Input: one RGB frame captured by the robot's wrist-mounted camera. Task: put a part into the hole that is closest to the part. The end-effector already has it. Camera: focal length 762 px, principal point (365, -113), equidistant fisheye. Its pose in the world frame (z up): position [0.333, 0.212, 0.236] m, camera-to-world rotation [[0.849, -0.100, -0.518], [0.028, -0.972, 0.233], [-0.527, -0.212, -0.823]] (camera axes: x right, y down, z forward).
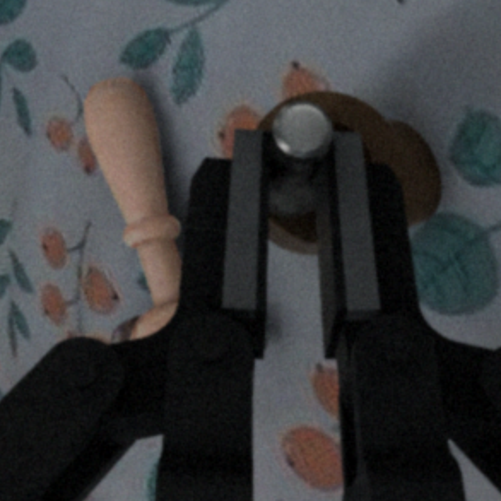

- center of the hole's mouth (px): (326, 165)
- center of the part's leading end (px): (288, 182)
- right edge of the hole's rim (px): (372, 166)
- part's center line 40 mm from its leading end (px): (299, 141)
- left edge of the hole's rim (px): (279, 162)
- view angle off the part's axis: 11°
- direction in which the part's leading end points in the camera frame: [-0.14, 0.53, 0.83]
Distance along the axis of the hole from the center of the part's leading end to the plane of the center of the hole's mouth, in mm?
Hard to tell when looking along the axis: roughly 0 to 12 mm. A look from the side would settle it.
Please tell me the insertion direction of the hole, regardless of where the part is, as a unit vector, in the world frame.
[-0.62, -0.33, -0.71]
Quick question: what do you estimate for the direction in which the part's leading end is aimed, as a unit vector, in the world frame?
[-0.60, -0.33, -0.73]
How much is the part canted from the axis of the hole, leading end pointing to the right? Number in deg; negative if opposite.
1
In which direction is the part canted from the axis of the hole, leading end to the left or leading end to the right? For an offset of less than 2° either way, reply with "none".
none
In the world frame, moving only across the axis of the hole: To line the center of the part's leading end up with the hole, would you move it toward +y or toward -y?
+y
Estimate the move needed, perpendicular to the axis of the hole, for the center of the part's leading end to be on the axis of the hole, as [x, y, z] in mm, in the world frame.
[5.5, 4.2, -6.7]
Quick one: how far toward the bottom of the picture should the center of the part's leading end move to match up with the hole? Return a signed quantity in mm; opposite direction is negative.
-5
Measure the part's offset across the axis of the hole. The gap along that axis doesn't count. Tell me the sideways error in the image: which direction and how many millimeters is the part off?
Left, 8 mm
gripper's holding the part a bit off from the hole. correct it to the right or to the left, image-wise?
to the right
